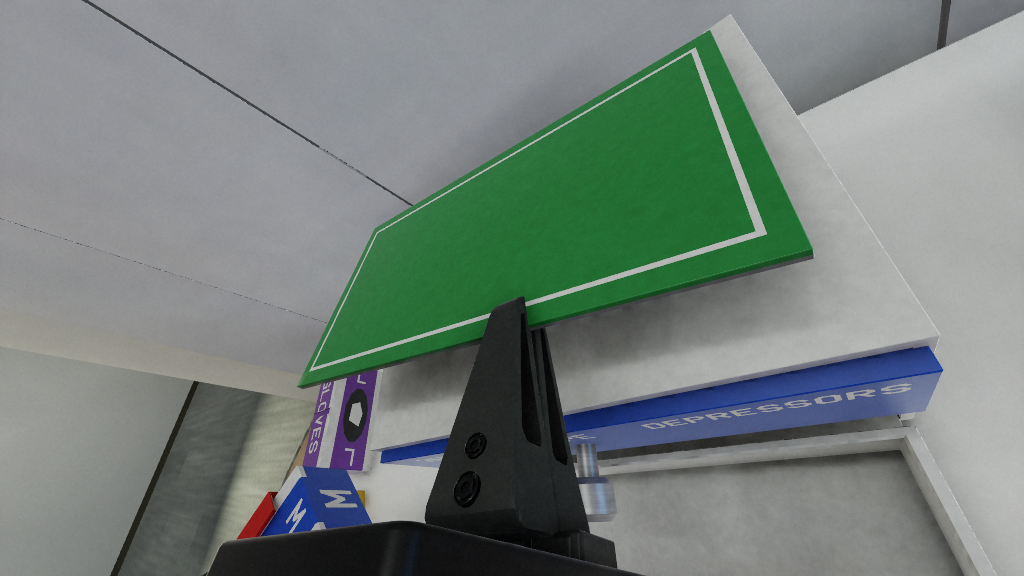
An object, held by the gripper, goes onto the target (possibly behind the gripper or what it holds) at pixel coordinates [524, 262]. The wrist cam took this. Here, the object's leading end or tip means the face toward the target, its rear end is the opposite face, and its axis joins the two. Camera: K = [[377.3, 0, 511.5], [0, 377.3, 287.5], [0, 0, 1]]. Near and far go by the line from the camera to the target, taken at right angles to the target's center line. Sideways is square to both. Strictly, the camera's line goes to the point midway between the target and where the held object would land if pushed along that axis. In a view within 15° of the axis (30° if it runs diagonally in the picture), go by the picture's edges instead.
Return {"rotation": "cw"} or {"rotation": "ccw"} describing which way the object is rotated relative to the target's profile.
{"rotation": "cw"}

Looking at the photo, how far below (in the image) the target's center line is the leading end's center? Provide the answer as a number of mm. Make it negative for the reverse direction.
2.2

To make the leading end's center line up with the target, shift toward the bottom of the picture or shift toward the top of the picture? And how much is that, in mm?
Up, 2.2 mm
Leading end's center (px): x=479, y=237
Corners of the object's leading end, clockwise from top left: x=379, y=231, x=712, y=38, x=815, y=259, x=303, y=389
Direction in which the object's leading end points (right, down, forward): [0.59, 0.54, 0.60]
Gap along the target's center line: 33.6 mm
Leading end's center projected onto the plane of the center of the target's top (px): x=522, y=266
